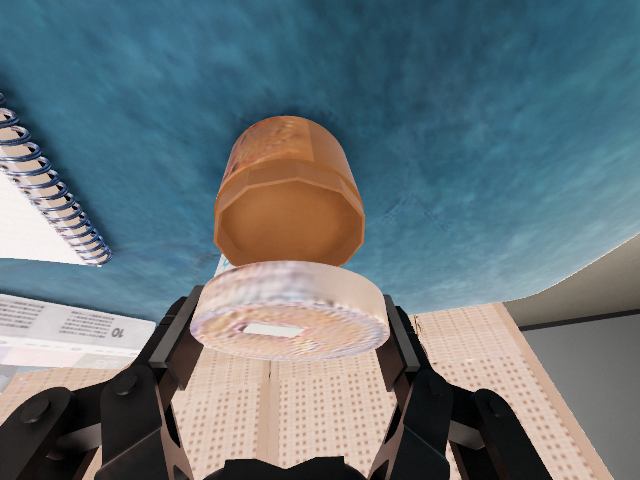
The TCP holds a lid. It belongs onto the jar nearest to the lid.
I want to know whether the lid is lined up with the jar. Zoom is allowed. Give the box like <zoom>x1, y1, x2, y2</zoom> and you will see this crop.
<zoom>120, 130, 410, 420</zoom>
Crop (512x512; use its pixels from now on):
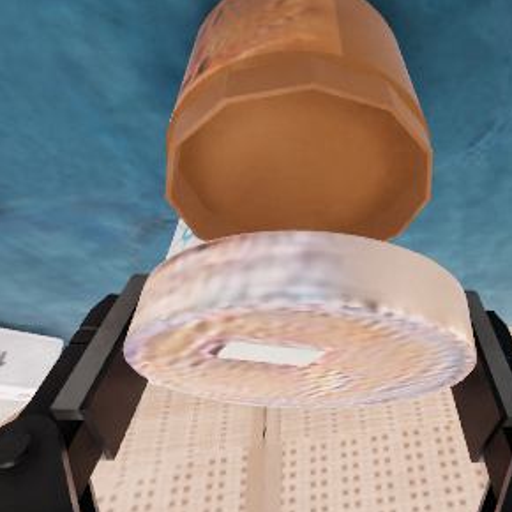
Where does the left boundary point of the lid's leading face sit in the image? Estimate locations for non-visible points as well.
(153,312)
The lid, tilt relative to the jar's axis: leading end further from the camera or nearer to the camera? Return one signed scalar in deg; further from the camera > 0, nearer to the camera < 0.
-1
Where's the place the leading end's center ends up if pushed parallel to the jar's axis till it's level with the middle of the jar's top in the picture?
(306,230)
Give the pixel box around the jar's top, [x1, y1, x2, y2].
[165, 82, 432, 265]
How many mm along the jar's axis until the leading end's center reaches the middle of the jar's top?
28.8 mm
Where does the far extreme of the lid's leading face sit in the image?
(312,362)
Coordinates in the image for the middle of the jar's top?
(306,198)
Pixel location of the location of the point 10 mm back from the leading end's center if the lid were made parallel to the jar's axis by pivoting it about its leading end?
(311,353)
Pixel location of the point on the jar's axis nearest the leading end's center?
(309,288)
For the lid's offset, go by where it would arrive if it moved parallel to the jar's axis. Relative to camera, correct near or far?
Near
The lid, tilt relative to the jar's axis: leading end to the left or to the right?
right
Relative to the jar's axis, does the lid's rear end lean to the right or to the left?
left
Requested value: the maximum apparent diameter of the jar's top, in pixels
268
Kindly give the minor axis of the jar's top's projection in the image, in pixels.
181
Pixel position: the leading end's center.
(310,316)
